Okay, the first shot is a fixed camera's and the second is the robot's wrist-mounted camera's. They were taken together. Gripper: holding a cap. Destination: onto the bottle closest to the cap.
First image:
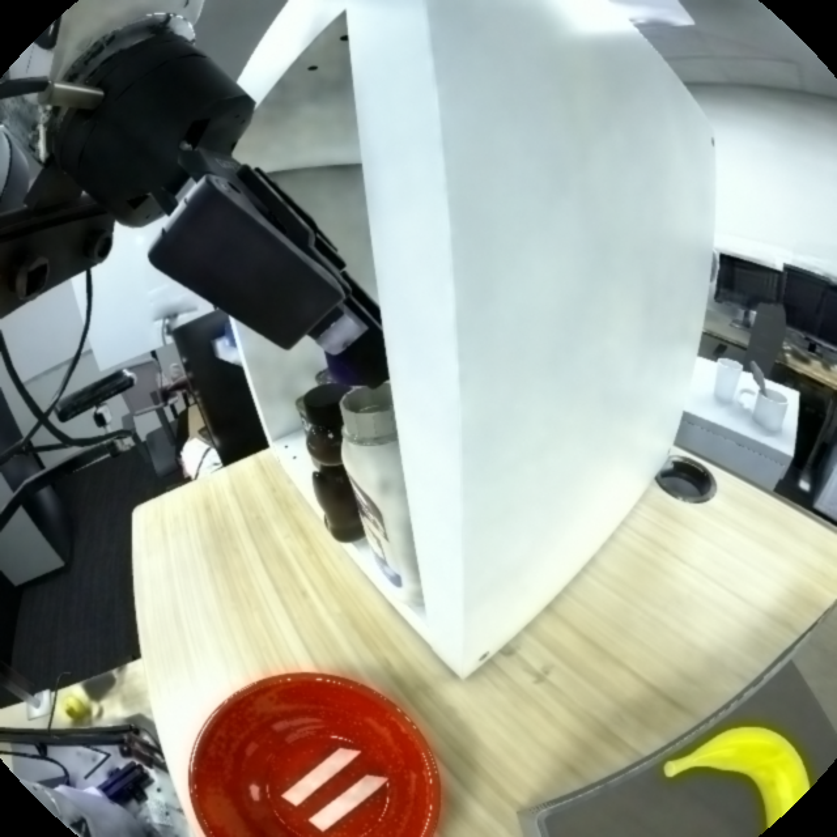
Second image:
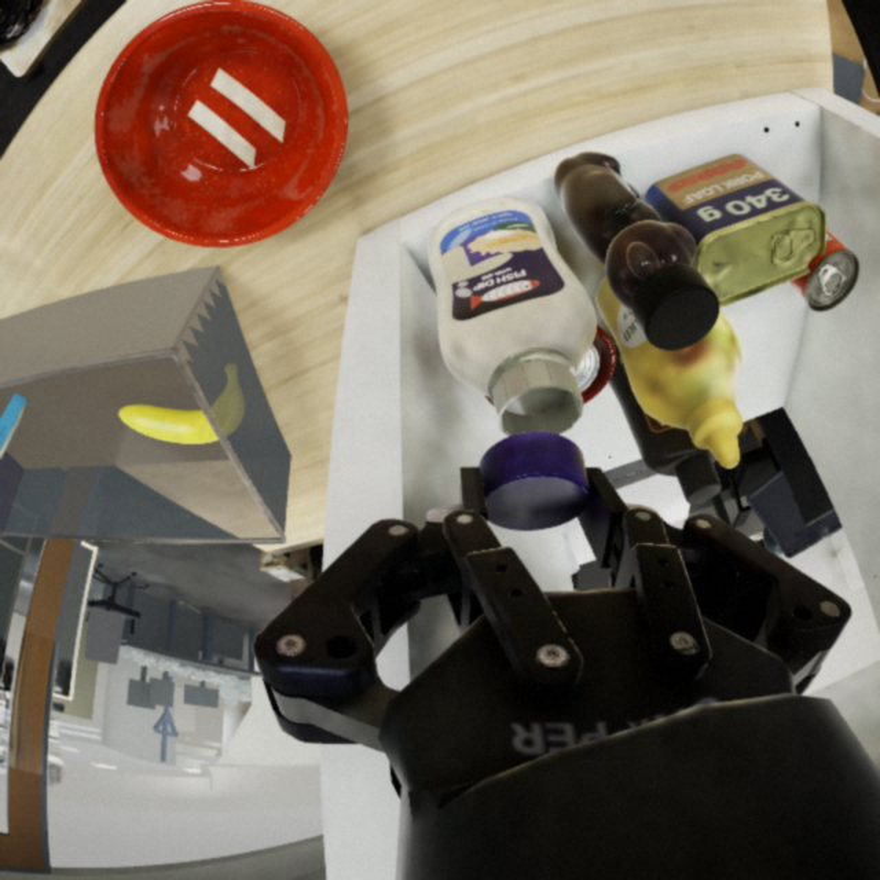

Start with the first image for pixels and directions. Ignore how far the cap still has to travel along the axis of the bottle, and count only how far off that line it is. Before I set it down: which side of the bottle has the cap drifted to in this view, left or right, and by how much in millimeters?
Right, 1.9 millimeters

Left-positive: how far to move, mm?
1.9 mm

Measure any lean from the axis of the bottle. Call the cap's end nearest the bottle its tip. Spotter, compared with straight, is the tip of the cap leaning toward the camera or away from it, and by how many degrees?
Away from the camera, 6°

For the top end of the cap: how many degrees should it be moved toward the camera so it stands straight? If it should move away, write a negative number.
-6°

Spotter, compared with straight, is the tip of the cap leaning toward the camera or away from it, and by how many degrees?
Away from the camera, 6°

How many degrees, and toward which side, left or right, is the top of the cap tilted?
2 degrees, left

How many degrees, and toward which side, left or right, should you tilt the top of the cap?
2 degrees, right

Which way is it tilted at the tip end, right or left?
right

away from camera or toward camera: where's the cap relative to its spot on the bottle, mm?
toward camera, 8.6 mm

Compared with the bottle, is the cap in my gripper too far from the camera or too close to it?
It's too close to the camera.
